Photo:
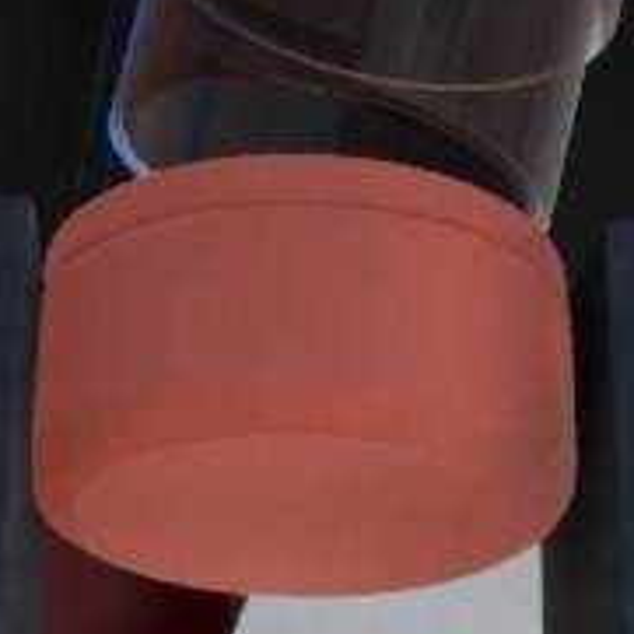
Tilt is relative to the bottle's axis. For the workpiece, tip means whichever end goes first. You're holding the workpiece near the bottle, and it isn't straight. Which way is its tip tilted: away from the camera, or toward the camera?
away
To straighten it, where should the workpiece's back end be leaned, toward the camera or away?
It should be leaned away from the camera.
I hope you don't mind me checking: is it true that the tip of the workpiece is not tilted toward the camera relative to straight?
Yes
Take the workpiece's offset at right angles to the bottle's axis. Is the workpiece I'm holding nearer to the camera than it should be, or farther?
It's farther than it should be.
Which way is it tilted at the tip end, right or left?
left
